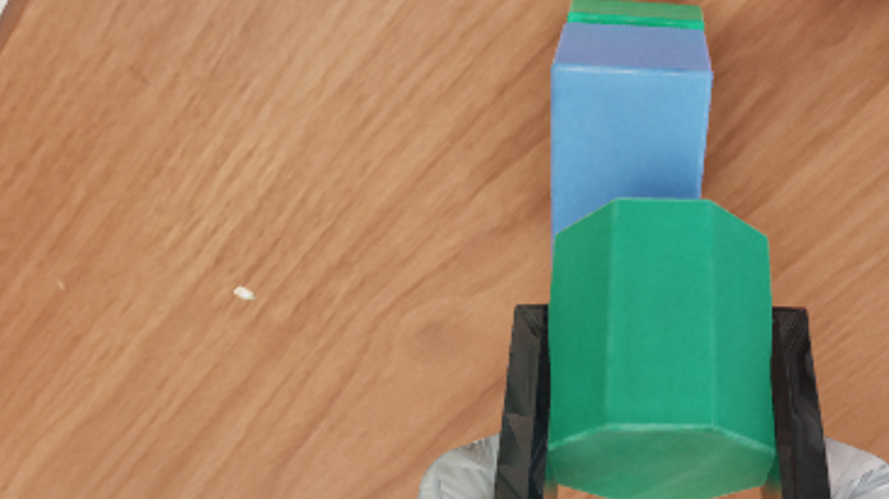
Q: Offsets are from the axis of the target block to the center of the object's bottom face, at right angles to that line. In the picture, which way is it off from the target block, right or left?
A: right
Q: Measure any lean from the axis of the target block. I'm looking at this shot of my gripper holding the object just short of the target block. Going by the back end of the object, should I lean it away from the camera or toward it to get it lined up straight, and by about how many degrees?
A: Toward the camera, 29°
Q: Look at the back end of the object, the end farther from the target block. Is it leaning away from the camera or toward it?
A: Away
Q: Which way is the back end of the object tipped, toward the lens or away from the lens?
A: Away from the lens
